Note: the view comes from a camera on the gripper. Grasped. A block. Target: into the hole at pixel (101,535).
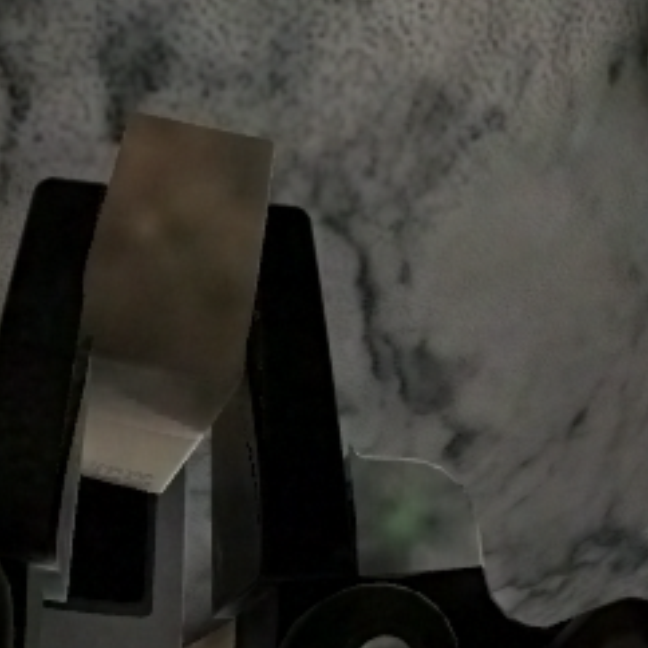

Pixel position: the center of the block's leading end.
(135, 421)
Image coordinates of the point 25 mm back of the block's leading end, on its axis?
(138, 387)
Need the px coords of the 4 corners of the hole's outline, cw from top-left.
(64, 469), (149, 475), (142, 602), (50, 595)
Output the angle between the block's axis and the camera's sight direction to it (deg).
12
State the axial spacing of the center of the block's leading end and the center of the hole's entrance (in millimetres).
14.7
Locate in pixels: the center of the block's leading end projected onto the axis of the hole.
(93, 513)
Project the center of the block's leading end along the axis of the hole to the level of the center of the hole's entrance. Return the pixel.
(138, 451)
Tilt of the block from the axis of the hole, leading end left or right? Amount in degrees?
1° left
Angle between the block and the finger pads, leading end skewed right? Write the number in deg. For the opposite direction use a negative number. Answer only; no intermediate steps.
2
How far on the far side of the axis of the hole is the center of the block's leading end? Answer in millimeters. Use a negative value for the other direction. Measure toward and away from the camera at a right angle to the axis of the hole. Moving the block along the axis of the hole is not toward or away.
16.5
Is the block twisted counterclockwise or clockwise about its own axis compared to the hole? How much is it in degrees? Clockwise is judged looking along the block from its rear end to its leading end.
9° clockwise
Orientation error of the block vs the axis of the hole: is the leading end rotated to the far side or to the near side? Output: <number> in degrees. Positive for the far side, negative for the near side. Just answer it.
13
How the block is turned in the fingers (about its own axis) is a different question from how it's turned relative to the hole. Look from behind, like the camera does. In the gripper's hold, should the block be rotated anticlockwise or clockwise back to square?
It should be rotated anticlockwise by 8 degrees.
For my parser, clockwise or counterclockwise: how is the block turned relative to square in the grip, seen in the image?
clockwise
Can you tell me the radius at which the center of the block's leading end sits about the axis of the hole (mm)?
19.4
